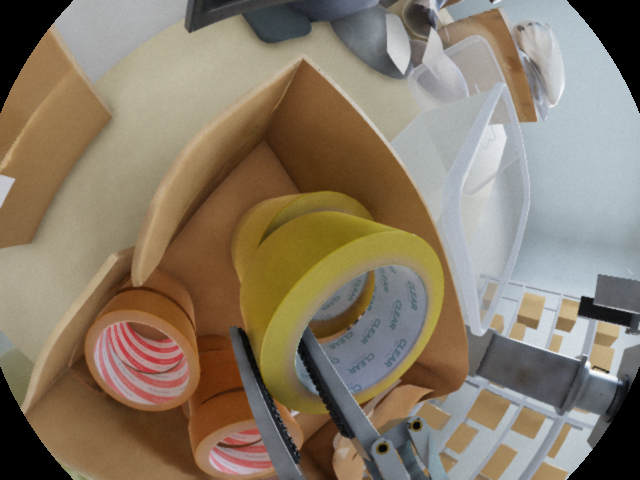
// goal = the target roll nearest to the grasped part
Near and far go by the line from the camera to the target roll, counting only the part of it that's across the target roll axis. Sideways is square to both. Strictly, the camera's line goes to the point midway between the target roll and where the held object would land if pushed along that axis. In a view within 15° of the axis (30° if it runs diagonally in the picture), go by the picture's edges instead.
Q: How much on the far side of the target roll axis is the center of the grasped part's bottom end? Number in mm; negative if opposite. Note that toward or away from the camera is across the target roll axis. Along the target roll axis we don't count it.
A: -4
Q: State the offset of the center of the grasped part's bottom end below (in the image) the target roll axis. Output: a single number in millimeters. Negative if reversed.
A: 18
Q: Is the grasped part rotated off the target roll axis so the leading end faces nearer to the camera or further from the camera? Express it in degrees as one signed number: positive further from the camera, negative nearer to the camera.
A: 2
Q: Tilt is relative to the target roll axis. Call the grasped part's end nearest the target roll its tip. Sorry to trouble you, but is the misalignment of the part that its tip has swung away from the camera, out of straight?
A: Yes
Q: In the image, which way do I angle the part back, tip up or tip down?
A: Tip down
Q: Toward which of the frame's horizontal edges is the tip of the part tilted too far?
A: Toward the top edge
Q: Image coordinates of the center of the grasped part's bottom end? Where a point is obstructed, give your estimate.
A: (322, 293)
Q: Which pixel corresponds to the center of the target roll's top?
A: (329, 270)
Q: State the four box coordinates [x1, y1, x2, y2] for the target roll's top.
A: [252, 191, 383, 340]
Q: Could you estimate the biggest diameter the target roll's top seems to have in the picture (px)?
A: 153
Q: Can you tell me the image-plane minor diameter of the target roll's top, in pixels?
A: 126
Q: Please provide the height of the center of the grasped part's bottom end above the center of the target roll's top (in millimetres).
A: 11
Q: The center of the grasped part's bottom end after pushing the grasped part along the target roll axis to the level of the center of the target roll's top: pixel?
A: (314, 288)
